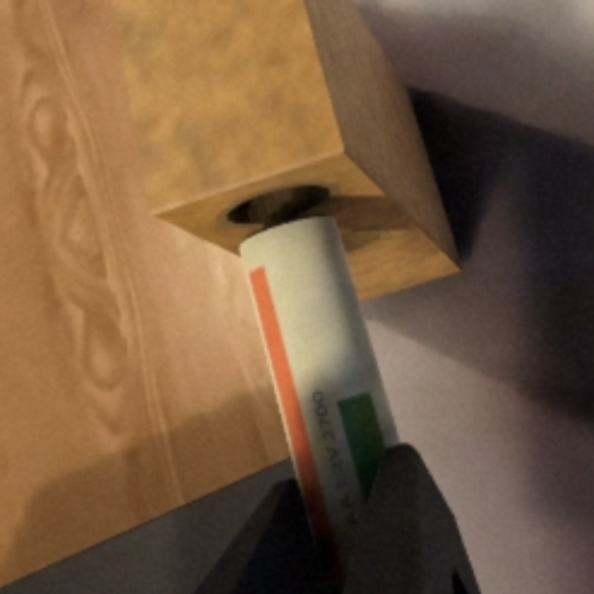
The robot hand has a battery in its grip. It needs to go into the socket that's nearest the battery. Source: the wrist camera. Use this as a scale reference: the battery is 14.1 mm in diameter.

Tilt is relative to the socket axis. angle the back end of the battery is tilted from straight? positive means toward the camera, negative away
-2.9°
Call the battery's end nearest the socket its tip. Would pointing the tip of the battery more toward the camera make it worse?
Yes
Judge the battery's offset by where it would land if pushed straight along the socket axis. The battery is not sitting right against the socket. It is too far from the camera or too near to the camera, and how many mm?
Too far from the camera, by 3.7 mm.
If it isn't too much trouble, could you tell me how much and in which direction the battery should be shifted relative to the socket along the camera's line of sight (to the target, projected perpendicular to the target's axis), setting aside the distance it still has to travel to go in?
3.7 mm toward the camera
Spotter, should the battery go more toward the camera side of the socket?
Yes
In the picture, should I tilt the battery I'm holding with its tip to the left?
No
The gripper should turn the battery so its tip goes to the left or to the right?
So the tip goes to the right.
